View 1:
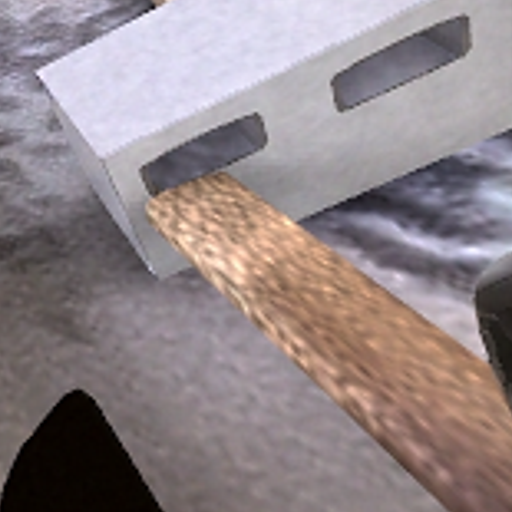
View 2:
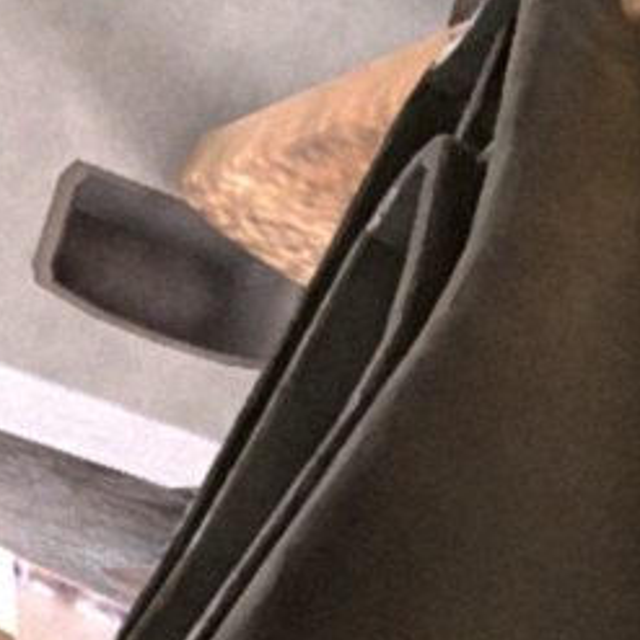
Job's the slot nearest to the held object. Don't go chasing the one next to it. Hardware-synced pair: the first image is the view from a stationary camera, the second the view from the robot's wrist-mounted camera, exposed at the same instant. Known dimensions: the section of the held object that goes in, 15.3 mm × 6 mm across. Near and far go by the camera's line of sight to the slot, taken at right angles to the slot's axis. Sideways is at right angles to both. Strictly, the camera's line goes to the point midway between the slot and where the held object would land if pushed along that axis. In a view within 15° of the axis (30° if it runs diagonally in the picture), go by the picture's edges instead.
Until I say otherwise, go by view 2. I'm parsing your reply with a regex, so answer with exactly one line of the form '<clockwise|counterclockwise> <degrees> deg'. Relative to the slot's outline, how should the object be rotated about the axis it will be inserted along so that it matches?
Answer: counterclockwise 13.6 deg

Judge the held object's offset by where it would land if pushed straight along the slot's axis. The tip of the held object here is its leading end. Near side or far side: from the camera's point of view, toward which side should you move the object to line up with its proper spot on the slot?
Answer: Near side

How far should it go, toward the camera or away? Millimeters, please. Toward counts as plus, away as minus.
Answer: +7.4 mm

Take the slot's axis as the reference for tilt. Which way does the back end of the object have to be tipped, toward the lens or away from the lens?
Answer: Away from the lens

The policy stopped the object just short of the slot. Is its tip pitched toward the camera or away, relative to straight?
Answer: Its tip is pitched away from the camera.

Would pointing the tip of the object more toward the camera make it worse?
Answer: No

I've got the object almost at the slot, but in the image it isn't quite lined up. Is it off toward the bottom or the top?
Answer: top

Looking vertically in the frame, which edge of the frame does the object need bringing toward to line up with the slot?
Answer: The bottom edge
